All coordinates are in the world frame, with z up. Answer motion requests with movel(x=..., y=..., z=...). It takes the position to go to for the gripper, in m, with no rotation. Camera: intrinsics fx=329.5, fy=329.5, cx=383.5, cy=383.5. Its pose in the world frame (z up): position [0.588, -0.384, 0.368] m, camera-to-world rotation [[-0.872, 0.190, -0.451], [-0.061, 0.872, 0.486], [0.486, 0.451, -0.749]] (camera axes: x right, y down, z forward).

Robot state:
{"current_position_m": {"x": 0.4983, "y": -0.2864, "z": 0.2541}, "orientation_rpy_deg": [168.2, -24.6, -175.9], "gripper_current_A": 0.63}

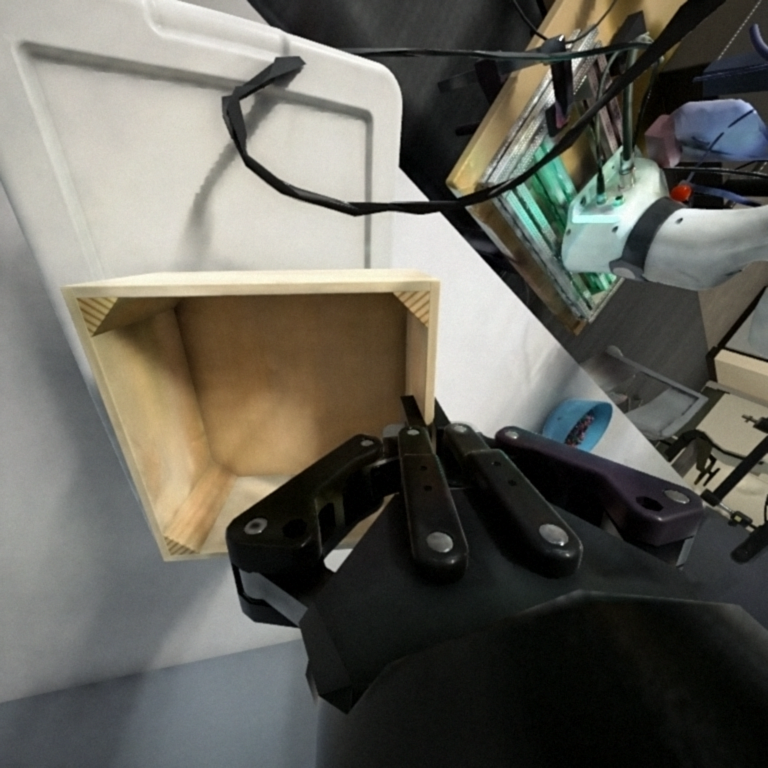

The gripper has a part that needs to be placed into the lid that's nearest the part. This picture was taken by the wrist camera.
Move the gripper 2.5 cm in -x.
movel(x=0.4733, y=-0.2864, z=0.2541)
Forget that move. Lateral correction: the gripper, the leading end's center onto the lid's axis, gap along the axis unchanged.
movel(x=0.5076, y=-0.2894, z=0.2541)
